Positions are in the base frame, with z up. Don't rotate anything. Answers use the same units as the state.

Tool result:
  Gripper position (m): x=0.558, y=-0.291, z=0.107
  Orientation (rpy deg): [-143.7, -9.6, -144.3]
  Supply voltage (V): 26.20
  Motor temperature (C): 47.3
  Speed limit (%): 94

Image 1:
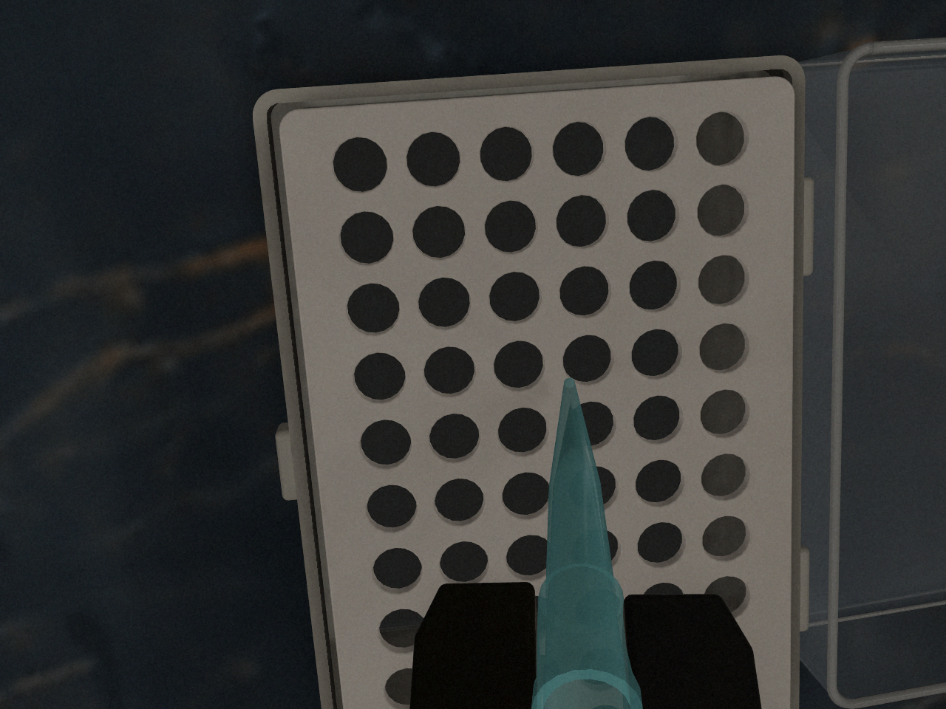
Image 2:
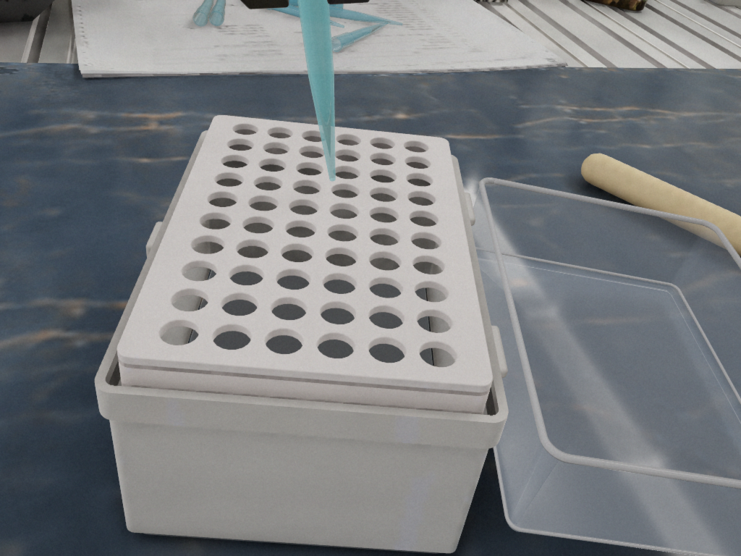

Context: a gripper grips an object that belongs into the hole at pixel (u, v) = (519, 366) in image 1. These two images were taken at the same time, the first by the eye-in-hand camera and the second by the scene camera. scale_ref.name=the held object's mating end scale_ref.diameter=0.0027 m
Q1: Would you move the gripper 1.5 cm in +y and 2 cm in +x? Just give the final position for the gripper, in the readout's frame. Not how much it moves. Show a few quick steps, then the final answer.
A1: Now at x=0.558, y=-0.291, z=0.107
Move by x=0.020, y=0.015, z=0.000
x: 0.558 + 0.020 = 0.578
y: -0.291 + 0.015 = -0.276
z: 0.107 + 0.000 = 0.107
Answer: x=0.578, y=-0.276, z=0.107
